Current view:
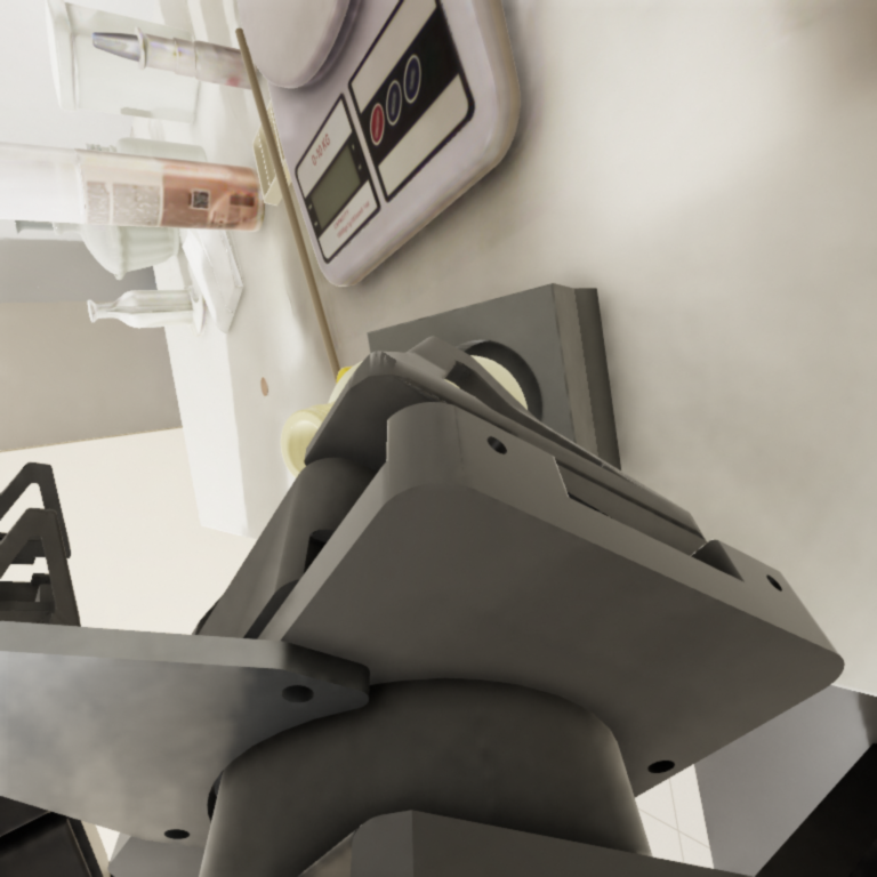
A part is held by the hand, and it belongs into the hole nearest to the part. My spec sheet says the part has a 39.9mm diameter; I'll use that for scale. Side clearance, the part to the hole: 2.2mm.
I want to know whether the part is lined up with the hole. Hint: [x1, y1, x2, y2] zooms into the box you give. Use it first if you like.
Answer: [200, 140, 630, 570]
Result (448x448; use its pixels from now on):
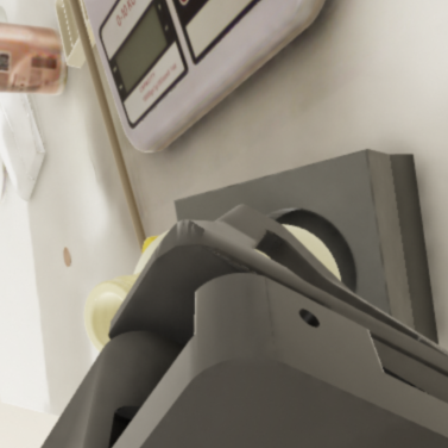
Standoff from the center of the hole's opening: 6 mm
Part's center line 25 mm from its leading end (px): (241, 297)
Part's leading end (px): (286, 289)
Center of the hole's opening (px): (291, 278)
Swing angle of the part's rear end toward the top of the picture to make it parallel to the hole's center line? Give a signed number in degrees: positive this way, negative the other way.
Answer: -1.3
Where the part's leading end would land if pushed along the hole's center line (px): (295, 287)
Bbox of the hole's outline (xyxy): [234, 208, 356, 345]
